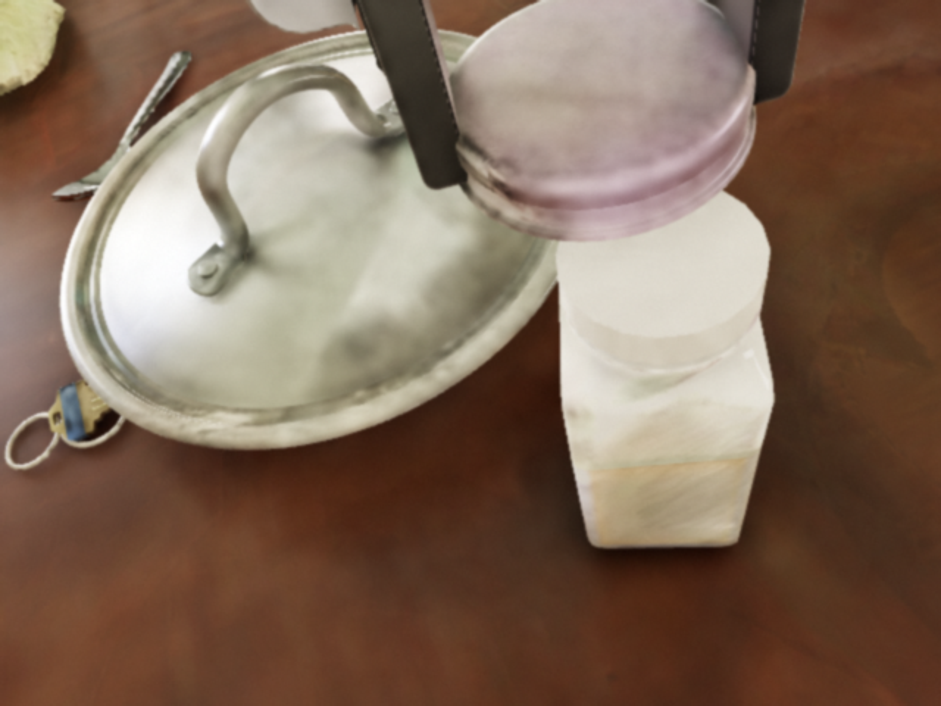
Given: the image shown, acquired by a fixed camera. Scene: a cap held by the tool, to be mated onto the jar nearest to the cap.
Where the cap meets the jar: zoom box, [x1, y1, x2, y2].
[380, 0, 860, 480]
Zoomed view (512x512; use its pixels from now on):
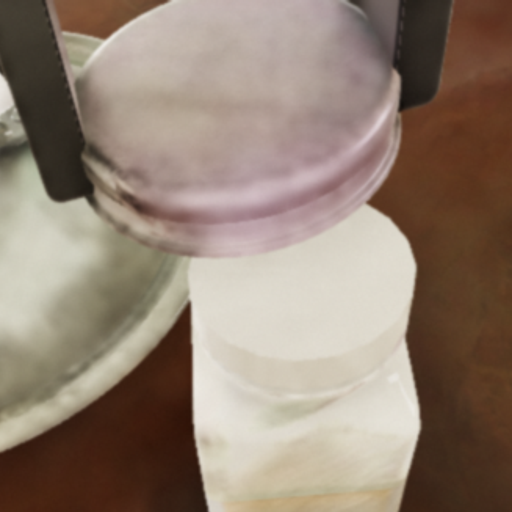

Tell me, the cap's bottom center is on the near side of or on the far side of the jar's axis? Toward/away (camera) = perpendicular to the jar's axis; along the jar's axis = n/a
near side

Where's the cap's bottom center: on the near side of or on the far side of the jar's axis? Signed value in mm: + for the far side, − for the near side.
-4

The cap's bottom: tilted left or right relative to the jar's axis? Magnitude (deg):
right, 1.1 degrees

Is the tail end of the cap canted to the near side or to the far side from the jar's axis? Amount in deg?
near side, 1.1 degrees
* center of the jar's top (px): (298, 269)
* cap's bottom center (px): (232, 141)
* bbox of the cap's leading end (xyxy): [78, 41, 400, 262]
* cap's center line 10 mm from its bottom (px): (226, 82)
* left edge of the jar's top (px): (187, 275)
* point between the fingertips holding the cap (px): (225, 121)
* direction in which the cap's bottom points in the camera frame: [0.21, 0.53, 0.82]
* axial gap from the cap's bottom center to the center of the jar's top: 33 mm
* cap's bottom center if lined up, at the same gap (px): (300, 115)
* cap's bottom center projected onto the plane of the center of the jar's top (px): (242, 289)
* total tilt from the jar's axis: 1.5 degrees
